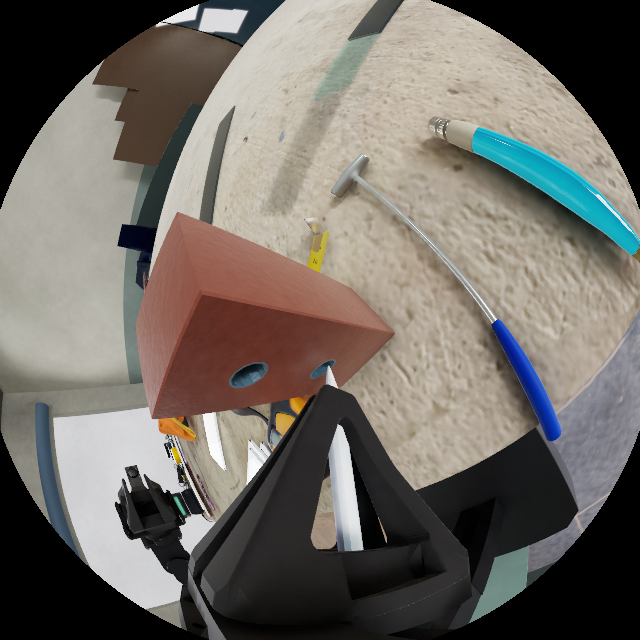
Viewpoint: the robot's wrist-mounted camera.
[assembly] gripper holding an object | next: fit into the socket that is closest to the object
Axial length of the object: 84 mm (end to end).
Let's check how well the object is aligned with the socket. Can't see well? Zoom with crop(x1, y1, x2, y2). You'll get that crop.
crop(290, 320, 390, 420)
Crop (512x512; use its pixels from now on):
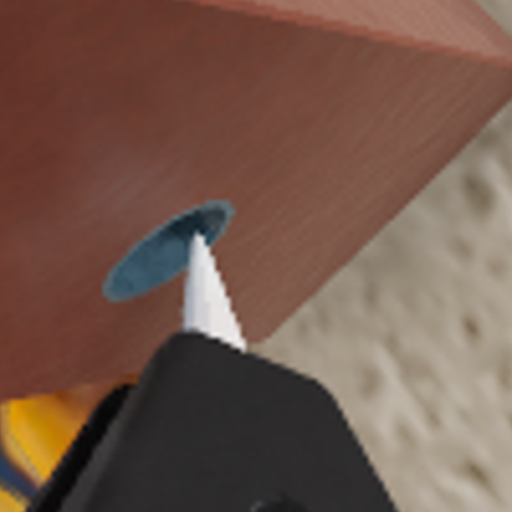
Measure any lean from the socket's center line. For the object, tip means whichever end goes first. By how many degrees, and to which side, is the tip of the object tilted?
23° to the right
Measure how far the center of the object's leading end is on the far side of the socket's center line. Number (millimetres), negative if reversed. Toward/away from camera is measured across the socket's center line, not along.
-2.2
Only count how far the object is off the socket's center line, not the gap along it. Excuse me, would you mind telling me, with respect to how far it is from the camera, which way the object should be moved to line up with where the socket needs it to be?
Farther from the camera
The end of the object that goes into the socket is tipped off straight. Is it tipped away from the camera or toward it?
away
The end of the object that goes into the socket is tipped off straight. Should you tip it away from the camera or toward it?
toward
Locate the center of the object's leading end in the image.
(197, 238)
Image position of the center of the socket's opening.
(169, 252)
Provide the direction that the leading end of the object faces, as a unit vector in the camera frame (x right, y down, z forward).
[-0.07, -0.63, 0.77]
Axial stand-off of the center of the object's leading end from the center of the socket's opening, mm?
1.3 mm
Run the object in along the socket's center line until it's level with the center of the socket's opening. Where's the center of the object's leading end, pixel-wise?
(189, 227)
